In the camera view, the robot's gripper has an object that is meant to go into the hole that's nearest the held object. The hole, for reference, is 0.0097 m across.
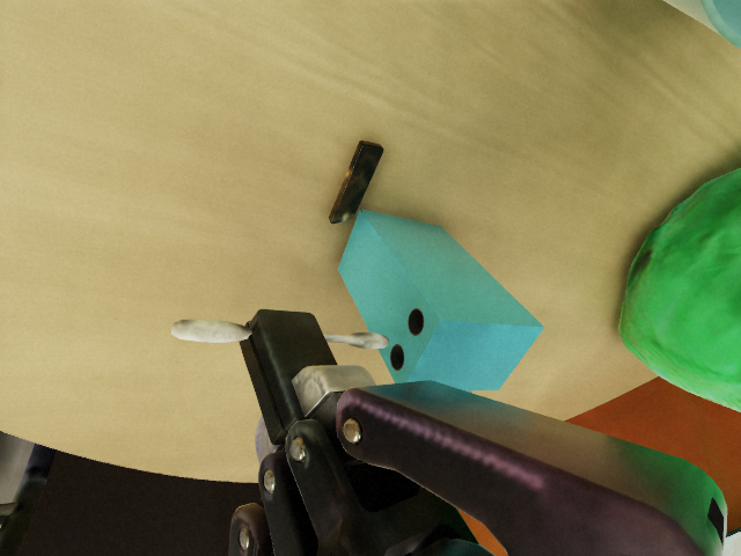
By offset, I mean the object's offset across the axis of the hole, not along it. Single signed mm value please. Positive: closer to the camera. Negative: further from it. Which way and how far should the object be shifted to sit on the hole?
-2.2
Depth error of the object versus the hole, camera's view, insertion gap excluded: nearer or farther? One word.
nearer
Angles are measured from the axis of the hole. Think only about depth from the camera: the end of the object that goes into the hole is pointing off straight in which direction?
Away from the camera
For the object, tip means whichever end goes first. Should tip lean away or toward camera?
toward
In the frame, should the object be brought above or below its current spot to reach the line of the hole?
Below
